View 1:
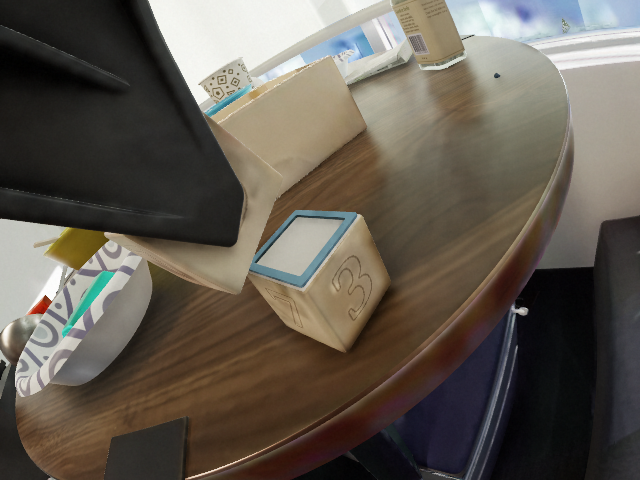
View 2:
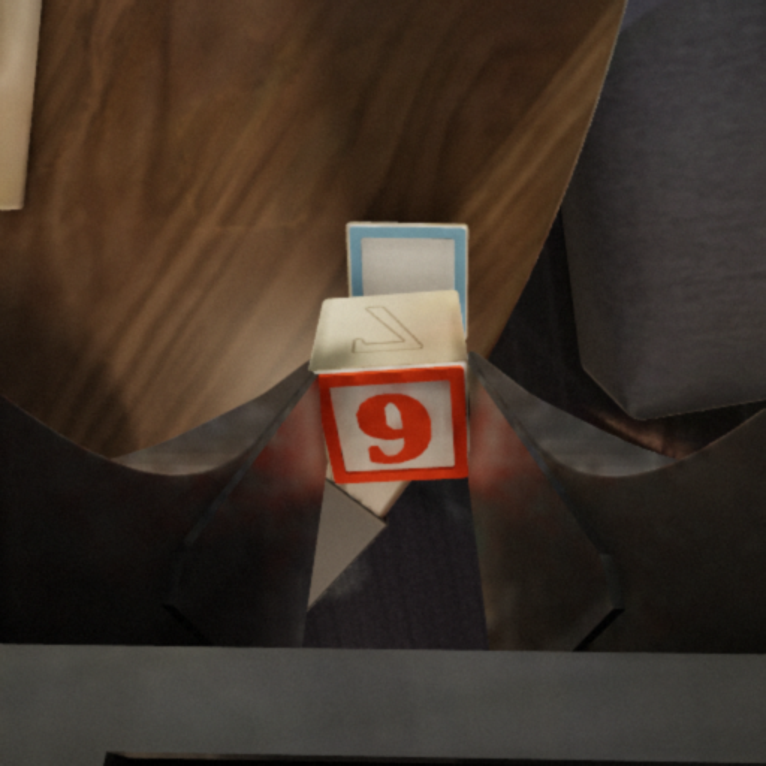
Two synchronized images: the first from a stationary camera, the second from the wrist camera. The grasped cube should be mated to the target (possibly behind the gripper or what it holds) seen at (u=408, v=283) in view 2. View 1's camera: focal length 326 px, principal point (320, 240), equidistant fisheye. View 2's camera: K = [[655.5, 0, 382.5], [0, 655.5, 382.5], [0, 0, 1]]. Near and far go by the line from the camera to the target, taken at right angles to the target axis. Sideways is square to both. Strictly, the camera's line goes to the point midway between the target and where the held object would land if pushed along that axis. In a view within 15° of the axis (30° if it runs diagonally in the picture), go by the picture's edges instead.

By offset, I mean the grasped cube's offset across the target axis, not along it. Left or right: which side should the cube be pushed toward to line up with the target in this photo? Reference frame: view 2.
right

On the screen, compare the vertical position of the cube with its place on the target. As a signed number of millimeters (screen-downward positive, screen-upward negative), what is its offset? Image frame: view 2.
+13.1 mm

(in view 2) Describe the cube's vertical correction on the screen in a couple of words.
Move it up

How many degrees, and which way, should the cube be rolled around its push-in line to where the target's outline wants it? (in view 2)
5° clockwise.

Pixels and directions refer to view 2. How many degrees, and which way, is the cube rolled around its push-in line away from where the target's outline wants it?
5° counterclockwise.

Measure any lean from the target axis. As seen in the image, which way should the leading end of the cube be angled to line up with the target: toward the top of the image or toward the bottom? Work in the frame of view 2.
bottom
